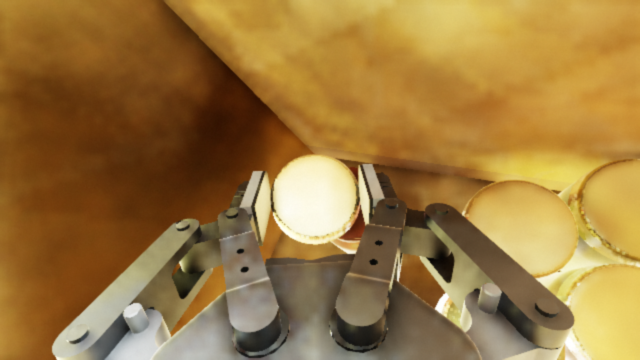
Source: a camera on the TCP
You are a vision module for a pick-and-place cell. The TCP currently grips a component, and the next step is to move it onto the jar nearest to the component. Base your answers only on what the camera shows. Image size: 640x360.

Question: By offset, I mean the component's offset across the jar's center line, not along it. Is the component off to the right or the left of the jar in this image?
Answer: The left
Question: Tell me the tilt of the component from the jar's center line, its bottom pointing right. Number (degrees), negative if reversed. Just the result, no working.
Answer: -13.6
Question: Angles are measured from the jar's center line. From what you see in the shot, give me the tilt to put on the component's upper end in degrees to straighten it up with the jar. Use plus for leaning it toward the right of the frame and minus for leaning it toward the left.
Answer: -13.6°
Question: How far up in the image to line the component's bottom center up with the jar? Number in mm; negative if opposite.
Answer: 0.1
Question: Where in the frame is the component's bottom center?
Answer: (315, 199)
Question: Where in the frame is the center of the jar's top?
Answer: (349, 201)
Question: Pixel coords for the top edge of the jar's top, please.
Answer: (347, 167)
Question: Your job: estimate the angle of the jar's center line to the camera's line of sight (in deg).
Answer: 19.7°
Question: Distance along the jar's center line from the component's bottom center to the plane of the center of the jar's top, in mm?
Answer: 8.4 mm
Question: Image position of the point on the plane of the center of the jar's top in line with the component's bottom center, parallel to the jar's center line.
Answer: (319, 203)
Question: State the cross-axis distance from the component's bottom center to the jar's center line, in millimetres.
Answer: 17.9 mm
